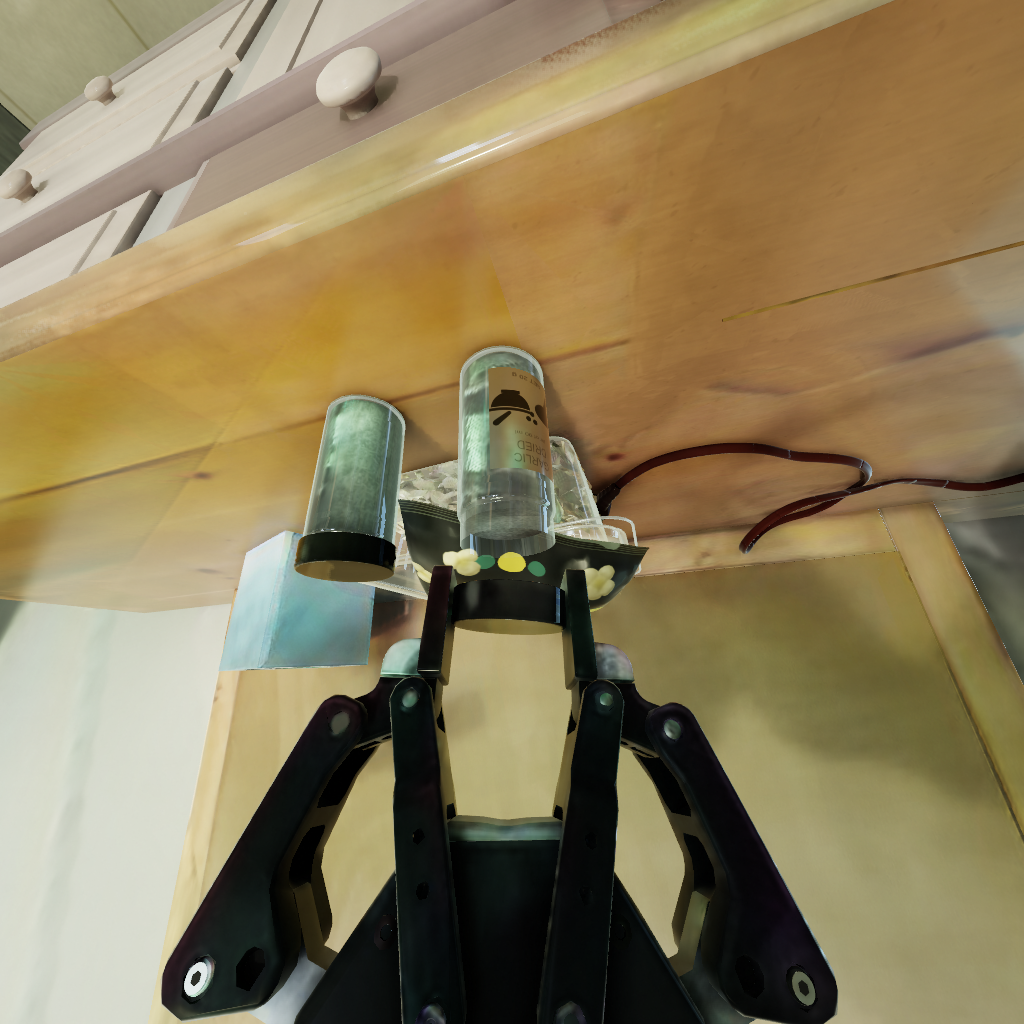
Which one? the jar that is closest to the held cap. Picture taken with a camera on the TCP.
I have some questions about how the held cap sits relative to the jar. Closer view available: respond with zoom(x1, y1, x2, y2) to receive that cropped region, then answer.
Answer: zoom(440, 470, 630, 660)
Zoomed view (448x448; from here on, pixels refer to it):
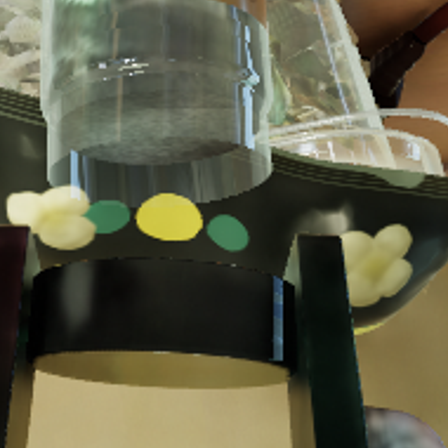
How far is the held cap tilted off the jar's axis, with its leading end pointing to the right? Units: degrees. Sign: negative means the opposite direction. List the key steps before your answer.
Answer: Leading end at (165,291)
10 mm back along its center line: (162,353)
If it were straight, that would be at (167,353)
The difference has a component of 5.3 px to the left
At about 6.17 px/mm, that's 5.3 / 6.17 = 0.9 mm
Its rear end leans asin(0.9 / 10) = 5° that way, so its leading end points to the right
So: 5
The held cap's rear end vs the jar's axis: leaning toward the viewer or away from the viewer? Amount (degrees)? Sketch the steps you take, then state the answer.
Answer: If it were straight, the held cap would be seen about 80° from end-on
It's seen about 78° from end-on
Its rear end leans 80 - 78 = 2° toward the viewer, so its leading end points away from the viewer
So: 2° toward
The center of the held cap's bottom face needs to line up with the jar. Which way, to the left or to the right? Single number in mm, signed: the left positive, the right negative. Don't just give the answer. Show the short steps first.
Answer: Leading end at (165,291), jar at (158,131)
Gap along the axis ≈ 28.3 mm
Pushed straight on, it lands at (159,132)
Its miss has a component of 1.1 px to the right
Scale that way ≈ 5.57 px/mm
Offset = 1.1 / 5.57 = 0.2 mm
So: 0.2
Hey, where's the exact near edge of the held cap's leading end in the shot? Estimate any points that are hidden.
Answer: (164,257)
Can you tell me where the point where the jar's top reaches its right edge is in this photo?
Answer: (260,127)
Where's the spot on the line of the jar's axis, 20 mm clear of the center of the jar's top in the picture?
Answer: (162,241)
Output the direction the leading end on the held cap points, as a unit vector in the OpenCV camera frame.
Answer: [0.05, -0.90, 0.42]
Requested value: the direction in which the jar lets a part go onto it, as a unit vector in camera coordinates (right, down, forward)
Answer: [-0.04, -0.92, 0.39]
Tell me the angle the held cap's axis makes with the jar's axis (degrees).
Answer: 5
